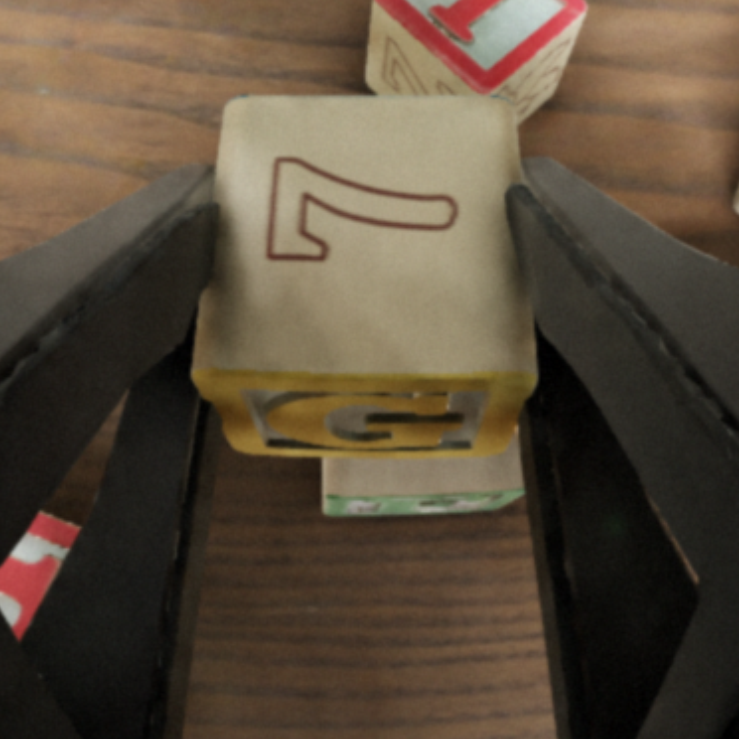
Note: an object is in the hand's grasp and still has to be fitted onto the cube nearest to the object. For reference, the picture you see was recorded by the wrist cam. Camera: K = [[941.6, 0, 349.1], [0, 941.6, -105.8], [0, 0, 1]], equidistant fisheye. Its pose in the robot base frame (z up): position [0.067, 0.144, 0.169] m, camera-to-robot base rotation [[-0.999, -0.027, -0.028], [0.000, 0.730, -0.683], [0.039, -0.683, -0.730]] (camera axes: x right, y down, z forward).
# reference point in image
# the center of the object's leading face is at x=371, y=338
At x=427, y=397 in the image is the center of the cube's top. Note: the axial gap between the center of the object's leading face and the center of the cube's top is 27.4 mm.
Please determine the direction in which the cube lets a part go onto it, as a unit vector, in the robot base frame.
[0.00, 0.00, -1.00]
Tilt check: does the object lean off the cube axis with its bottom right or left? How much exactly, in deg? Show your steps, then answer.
Bottom at x=371, y=338
30 mm back along its center line: x=366, y=225
If it were straight, that would be at x=391, y=249
The difference has a component of 24.2 px left
At about 10.93 px/mm, that's 24.2 / 10.93 = 2.2 mm
Its top leans asin(2.2 / 30) = 4° that way, so its bottom points right
=> right, 4°
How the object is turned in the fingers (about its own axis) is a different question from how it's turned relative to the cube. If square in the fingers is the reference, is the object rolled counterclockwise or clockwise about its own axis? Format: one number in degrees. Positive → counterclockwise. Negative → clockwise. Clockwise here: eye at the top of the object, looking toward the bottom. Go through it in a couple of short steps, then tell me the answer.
Across its bottom, its midline runs from x=247, y=335 to x=496, y=337
Square in the fingers, that would run from x=247, y=338 to x=496, y=334
So it's rolled about 1° clockwise
=> -1
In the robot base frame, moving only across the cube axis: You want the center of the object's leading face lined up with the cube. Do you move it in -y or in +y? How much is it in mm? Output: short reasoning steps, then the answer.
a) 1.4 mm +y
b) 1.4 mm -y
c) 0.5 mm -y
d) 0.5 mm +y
Move right ≈ 9.7 mm, along [-1.00, 0.00, 0.00]
Move down in the image ≈ 1.4 mm, along [0.00, 1.00, 0.00]
y: 9.7 × 0.0 + 1.4 × 1.0 = 1.4 mm
=> a
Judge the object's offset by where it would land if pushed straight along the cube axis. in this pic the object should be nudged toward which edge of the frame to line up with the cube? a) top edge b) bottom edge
b
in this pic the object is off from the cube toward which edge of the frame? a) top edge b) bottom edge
a
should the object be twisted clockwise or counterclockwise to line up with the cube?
counterclockwise
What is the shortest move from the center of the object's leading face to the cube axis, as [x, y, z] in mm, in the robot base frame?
[-9.7, 1.4, 0.0]
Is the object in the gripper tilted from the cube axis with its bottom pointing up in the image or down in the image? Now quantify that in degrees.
down, 5°
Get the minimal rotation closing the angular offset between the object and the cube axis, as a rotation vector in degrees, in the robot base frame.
[-5, -4, 0]
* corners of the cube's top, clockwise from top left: x=327, y=303, x=515, y=299, x=533, y=489, x=328, y=498
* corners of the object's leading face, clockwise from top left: x=257, y=227, x=489, y=227, x=501, y=457, x=237, y=454
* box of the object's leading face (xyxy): [237, 227, 501, 457]
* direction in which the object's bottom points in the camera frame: [0.04, 0.74, 0.67]
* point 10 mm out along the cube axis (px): x=435, y=382
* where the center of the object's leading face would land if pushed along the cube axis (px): x=360, y=389
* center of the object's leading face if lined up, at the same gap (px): x=453, y=348
